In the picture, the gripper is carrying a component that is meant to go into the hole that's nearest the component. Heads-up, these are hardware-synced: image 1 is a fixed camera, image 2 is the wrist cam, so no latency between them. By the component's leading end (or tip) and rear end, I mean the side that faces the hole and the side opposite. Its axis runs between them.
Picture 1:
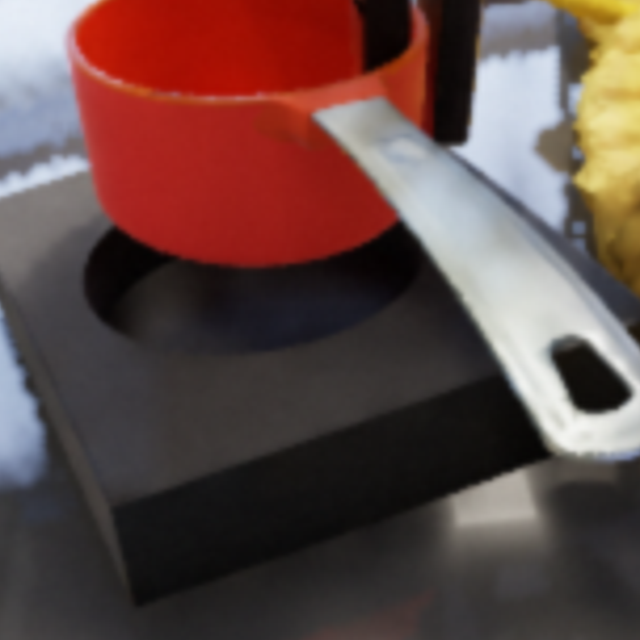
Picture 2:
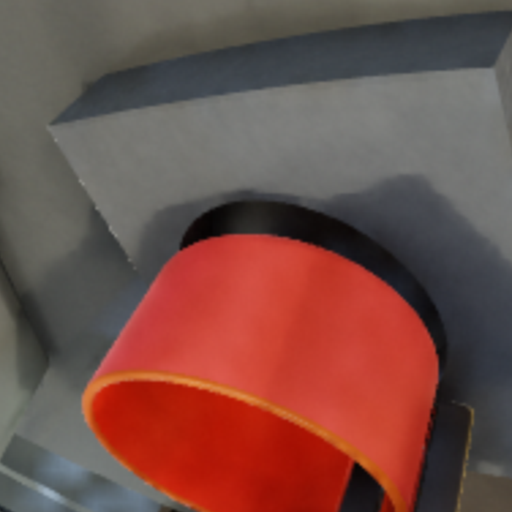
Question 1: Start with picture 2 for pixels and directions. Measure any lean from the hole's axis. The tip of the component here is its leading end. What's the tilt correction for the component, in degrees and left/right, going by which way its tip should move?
6.2° right
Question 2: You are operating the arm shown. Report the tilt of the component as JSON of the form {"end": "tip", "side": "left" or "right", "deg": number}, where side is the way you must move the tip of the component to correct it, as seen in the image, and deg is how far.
{"end": "tip", "side": "right", "deg": 6.2}
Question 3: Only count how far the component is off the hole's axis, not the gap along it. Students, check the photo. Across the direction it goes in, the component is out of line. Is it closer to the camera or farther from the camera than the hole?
Closer
